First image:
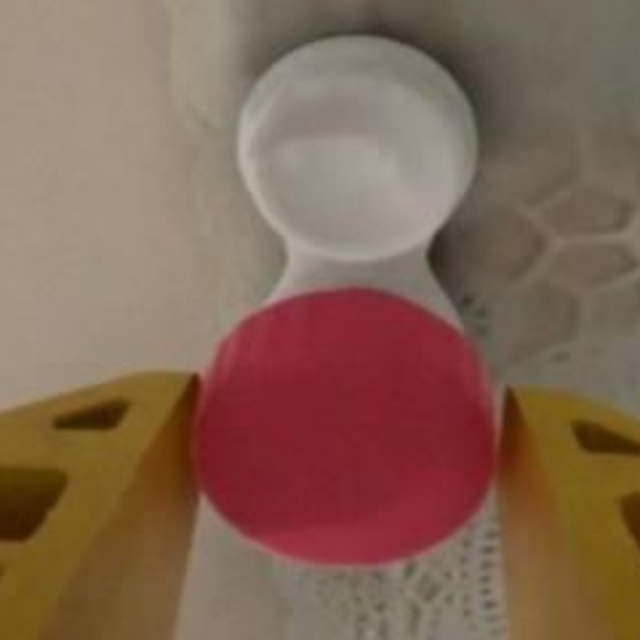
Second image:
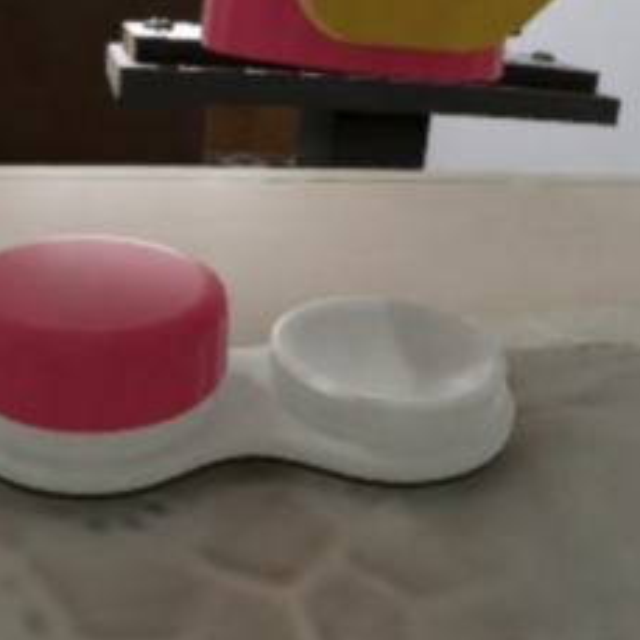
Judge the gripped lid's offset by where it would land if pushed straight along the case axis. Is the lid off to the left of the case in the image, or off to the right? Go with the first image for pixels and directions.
It's off to the right.
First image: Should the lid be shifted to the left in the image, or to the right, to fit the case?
It should be shifted to the left.
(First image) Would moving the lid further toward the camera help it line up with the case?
Yes
